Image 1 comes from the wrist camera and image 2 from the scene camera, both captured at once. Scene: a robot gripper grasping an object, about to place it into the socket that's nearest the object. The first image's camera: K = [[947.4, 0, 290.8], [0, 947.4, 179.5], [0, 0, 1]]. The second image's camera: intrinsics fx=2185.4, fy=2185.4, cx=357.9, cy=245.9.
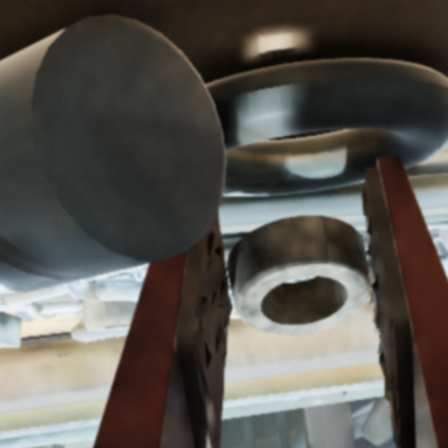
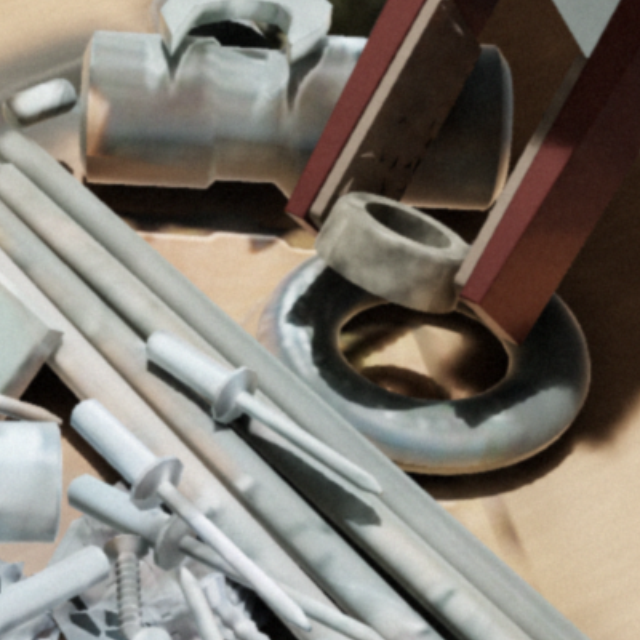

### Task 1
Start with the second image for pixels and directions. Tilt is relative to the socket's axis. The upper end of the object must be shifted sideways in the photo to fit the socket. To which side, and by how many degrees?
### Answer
Left, 15°
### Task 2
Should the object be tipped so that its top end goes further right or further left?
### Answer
left
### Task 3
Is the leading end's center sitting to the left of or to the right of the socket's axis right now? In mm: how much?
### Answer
left, 7.7 mm
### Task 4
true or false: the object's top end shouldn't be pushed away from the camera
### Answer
true
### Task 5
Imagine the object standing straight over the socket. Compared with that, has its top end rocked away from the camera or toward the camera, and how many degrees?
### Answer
Away from the camera, 22 degrees.
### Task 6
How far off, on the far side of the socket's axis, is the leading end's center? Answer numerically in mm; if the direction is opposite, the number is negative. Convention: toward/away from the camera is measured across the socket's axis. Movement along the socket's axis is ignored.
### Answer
-6.0
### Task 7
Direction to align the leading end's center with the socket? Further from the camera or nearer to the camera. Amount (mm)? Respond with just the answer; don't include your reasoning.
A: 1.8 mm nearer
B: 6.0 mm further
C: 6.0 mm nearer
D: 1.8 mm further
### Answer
B
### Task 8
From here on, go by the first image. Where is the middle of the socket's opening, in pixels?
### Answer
[307, 163]
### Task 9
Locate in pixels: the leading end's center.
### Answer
[296, 258]
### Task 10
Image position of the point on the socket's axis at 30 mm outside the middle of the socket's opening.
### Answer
[334, 356]
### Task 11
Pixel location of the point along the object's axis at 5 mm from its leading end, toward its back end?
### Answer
[301, 284]
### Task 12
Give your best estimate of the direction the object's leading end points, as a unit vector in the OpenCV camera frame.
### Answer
[-0.15, -0.76, 0.63]
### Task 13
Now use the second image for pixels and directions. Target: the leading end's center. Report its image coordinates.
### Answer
[385, 274]
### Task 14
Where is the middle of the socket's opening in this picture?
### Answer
[428, 325]
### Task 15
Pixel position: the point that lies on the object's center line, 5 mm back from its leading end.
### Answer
[398, 244]
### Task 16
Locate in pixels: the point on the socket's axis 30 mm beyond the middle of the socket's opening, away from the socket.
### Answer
[456, 169]
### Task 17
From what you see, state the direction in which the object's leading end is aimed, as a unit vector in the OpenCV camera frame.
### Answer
[-0.41, 0.87, 0.27]
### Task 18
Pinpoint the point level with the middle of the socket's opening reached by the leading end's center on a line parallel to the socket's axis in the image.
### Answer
[374, 342]
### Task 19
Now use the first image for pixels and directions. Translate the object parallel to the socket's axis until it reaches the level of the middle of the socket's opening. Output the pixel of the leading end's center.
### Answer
[285, 179]
